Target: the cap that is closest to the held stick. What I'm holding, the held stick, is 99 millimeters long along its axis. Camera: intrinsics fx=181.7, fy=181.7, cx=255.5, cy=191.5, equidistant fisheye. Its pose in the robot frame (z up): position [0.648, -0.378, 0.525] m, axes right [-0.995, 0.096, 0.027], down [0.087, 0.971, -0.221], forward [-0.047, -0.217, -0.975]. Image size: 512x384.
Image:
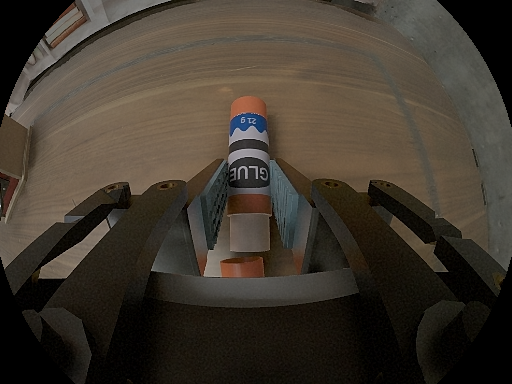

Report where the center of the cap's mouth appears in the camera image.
(241, 259)
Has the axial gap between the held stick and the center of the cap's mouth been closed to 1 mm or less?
No
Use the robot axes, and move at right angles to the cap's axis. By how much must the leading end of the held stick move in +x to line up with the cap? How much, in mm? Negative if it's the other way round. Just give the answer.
6.0
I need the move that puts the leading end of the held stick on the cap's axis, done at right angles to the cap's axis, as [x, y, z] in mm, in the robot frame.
[6.0, 0.0, -5.3]
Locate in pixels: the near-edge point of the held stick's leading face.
(250, 252)
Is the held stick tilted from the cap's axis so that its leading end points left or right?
Left
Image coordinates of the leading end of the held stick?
(250, 250)
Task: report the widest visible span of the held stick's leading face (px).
39 px
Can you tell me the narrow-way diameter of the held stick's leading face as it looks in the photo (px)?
3 px
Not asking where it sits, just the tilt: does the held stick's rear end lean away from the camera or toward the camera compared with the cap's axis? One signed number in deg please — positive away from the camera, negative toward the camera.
0.5
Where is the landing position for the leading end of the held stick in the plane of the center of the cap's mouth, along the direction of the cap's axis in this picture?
(251, 260)
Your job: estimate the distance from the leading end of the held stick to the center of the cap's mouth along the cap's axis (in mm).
6.0 mm
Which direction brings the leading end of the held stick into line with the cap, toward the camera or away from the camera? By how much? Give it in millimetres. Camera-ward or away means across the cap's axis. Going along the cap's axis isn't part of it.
Unclear from this view: probably between 3.0 mm toward and 15.0 mm away. A closer look or another angle would help.
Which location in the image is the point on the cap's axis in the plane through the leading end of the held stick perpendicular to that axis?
(240, 250)
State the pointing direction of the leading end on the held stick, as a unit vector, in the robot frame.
[0.08, 1.00, 0.01]
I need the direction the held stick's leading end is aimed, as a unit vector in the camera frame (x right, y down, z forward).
[0.02, 0.97, -0.23]
